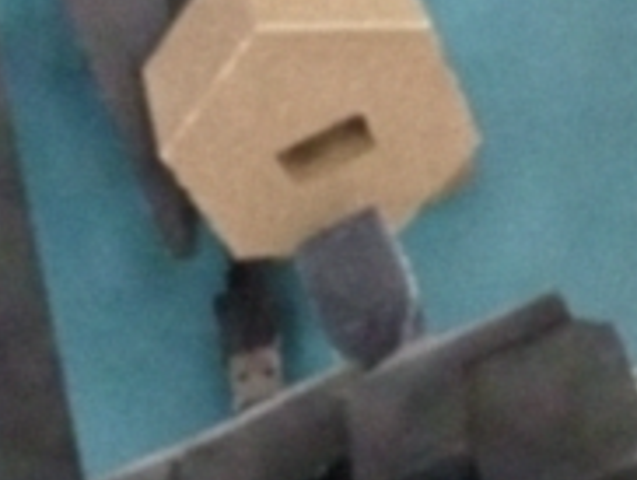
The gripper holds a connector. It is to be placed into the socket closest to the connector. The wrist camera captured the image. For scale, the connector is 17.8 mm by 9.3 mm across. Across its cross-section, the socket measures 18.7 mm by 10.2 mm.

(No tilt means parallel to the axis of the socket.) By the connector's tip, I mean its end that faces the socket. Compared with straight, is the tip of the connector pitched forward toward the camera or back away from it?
The tip is pitched forward toward the camera.
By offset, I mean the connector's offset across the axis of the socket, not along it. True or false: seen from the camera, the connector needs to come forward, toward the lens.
True
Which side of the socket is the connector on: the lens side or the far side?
the far side
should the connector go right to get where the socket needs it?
yes
